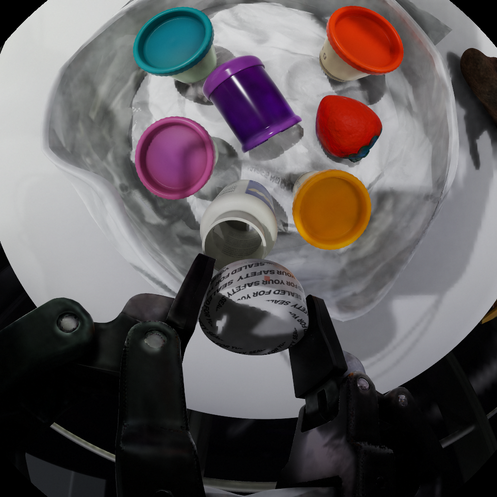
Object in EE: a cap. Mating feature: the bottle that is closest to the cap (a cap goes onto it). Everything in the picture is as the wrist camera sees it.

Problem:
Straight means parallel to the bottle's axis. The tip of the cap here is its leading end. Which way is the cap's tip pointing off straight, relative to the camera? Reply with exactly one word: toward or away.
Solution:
toward
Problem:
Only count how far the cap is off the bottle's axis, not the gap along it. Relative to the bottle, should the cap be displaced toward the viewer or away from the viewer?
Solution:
Toward the viewer
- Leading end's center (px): x=255, y=295
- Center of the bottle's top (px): x=233, y=248
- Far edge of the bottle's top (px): x=230, y=276
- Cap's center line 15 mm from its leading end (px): x=253, y=323
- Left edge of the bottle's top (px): x=201, y=244
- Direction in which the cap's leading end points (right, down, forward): [0.06, -0.52, 0.85]
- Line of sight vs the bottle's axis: 27.4°
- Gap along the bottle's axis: 26 mm
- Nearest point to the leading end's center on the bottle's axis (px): x=226, y=278
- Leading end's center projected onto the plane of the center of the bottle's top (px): x=256, y=262
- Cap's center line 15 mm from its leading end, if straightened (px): x=253, y=320
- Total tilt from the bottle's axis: 5.2°
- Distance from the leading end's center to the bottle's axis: 14 mm
